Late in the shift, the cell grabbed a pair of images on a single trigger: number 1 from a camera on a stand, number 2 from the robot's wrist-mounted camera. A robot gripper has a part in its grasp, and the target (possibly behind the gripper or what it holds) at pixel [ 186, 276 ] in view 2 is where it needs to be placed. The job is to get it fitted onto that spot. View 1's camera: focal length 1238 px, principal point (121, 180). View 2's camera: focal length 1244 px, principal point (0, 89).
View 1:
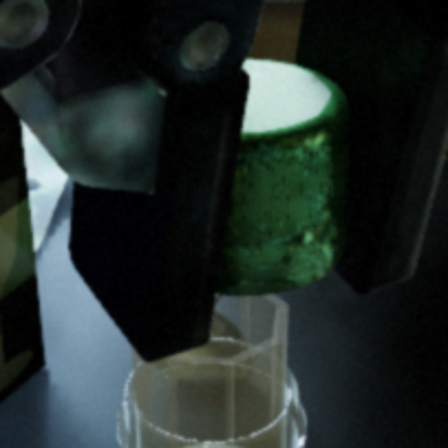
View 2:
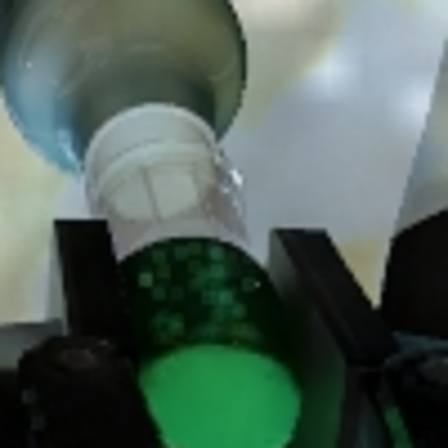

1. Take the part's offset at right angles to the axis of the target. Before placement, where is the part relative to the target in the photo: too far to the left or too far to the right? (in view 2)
It's too far to the left.
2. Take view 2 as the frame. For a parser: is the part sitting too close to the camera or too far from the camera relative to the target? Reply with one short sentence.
It is too close to the camera.
